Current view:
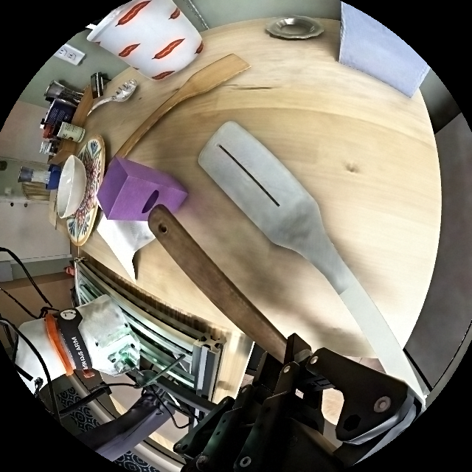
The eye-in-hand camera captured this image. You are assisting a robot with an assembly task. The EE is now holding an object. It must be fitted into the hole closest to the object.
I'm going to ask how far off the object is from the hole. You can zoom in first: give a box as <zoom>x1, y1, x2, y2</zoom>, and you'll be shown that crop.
<zoom>90, 170, 220, 300</zoom>
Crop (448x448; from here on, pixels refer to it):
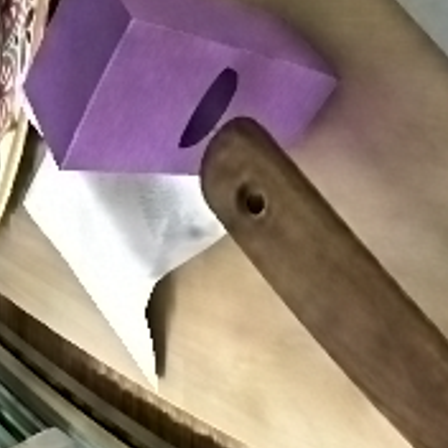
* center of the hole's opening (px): (210, 109)
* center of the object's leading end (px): (221, 143)
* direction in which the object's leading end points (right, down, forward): [-0.69, -0.68, 0.22]
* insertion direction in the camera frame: [-0.69, -0.69, 0.23]
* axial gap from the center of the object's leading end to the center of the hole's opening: 15.3 mm
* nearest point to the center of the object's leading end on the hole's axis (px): (235, 143)
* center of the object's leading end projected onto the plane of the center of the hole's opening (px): (196, 109)
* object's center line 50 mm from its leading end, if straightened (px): (327, 276)
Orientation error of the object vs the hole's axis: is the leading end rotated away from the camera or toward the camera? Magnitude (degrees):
0.0 degrees
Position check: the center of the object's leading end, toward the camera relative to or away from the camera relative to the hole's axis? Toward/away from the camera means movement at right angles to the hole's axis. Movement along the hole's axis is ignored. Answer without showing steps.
toward
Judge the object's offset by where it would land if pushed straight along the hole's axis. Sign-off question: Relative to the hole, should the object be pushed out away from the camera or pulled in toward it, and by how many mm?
Out away from the camera, 4.2 mm
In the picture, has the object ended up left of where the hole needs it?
Yes
